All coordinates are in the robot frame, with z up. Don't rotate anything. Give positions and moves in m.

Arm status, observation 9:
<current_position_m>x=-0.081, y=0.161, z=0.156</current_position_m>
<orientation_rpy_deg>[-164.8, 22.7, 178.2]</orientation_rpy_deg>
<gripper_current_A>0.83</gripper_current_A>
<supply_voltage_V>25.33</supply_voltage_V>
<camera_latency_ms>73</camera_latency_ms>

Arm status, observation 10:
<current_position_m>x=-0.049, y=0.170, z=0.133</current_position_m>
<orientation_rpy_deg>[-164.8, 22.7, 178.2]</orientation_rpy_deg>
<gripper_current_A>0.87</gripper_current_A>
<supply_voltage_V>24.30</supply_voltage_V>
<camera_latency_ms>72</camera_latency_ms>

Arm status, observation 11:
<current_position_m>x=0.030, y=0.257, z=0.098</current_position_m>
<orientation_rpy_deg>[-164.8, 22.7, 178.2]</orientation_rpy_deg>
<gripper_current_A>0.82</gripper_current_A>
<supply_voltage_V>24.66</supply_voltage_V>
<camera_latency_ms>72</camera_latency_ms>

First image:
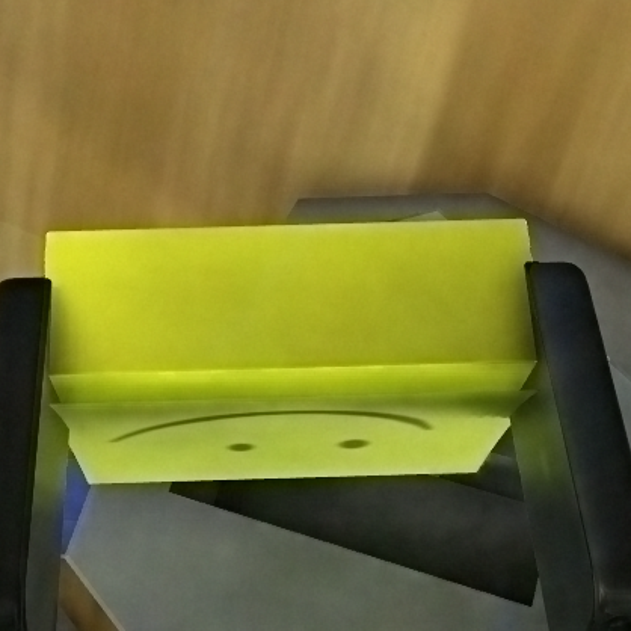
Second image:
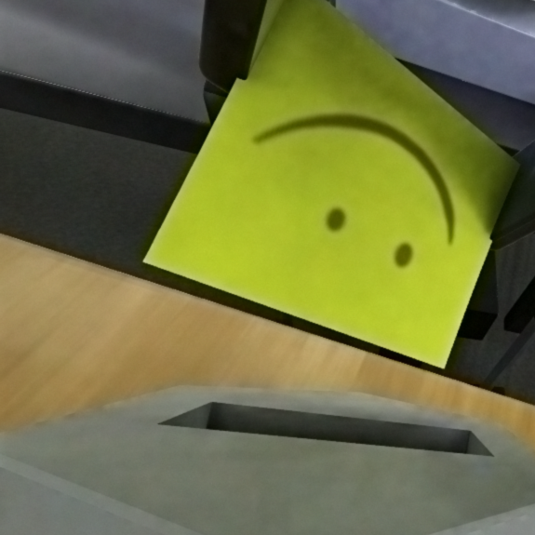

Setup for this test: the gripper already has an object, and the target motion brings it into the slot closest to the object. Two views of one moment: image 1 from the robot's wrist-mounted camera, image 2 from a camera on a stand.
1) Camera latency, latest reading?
72 ms
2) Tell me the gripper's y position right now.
0.257
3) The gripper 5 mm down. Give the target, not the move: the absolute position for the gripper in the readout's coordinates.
x=0.030, y=0.257, z=0.093
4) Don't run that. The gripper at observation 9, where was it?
x=-0.081, y=0.161, z=0.156
